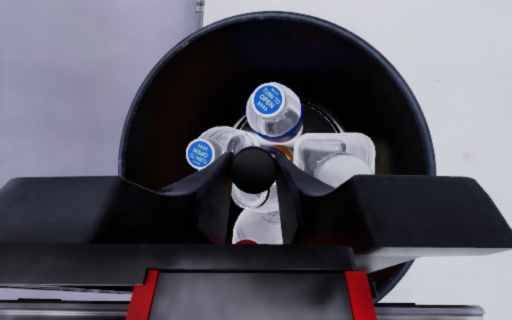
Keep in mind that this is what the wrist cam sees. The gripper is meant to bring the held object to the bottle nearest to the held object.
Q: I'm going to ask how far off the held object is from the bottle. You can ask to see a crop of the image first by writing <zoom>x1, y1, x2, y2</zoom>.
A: <zoom>150, 70, 310, 230</zoom>
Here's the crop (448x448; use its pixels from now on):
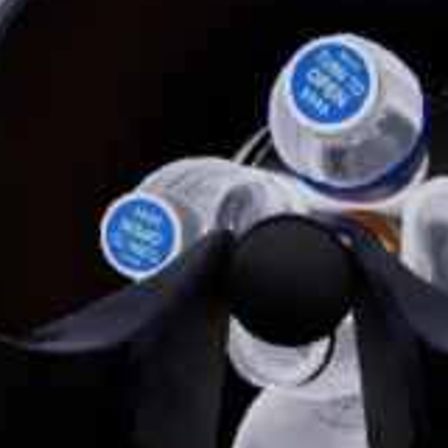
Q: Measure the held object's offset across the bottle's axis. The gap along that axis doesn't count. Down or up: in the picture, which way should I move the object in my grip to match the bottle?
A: down
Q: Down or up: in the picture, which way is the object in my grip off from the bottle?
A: up
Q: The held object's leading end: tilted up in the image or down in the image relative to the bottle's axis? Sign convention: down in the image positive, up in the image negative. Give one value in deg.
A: -2
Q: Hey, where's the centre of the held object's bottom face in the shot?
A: (290, 275)
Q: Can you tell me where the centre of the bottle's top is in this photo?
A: (270, 343)
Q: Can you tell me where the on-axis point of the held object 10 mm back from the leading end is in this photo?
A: (289, 281)
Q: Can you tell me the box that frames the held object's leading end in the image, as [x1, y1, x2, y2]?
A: [227, 212, 354, 337]
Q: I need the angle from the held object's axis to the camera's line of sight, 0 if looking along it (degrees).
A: 8
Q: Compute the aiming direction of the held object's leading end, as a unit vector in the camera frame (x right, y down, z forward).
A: [0.02, -0.10, 0.99]
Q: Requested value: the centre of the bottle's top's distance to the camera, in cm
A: 16.1 cm
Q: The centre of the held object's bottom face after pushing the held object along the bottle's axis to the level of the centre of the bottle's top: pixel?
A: (303, 270)
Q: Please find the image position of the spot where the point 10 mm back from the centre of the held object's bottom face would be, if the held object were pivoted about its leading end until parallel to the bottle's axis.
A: (280, 280)
